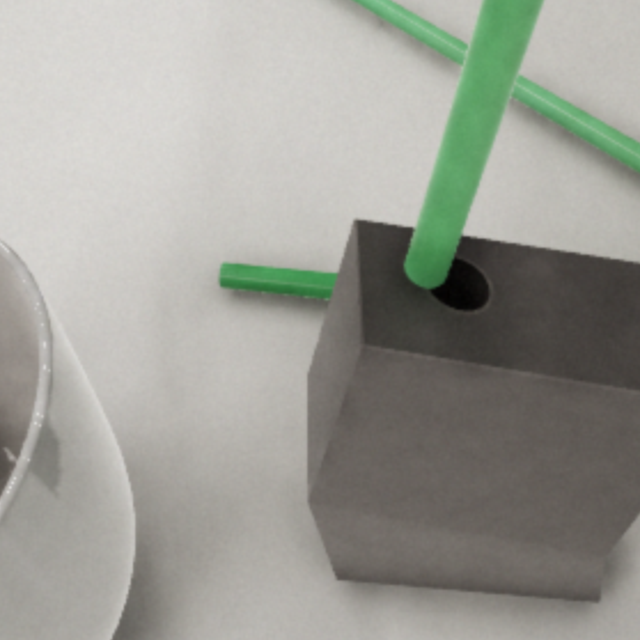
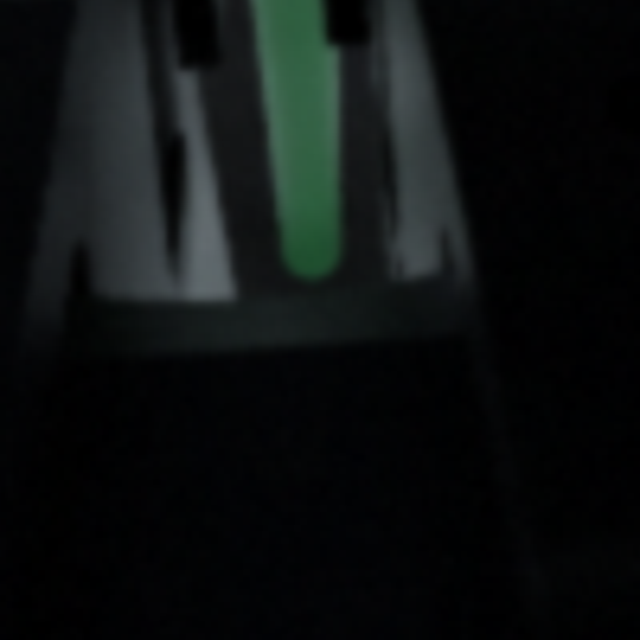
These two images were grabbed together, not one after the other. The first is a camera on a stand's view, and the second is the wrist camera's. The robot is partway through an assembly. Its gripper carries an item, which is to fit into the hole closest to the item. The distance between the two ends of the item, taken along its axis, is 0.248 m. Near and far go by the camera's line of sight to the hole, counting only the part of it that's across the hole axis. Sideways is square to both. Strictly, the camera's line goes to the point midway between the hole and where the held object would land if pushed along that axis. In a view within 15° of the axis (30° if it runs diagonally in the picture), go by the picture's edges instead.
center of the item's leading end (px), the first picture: (425, 269)
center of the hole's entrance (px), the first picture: (456, 283)
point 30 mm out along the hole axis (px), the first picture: (505, 169)
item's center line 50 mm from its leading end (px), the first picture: (484, 84)
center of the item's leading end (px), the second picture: (311, 250)
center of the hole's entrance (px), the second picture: (310, 211)
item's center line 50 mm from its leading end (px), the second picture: (301, 139)
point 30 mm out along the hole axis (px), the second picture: (272, 134)
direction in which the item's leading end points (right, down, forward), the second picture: [0.06, 0.40, 0.91]
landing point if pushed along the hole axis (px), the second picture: (313, 253)
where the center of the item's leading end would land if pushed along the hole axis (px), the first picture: (423, 274)
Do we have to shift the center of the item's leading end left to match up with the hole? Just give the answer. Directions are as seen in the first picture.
no
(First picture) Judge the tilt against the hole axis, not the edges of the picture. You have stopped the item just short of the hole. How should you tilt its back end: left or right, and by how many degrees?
Right, 2°
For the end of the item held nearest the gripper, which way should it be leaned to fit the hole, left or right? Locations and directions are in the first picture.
right
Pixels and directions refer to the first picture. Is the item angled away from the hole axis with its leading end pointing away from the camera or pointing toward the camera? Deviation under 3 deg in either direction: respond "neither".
away
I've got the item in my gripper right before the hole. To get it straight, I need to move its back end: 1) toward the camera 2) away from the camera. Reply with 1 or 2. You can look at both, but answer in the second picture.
2
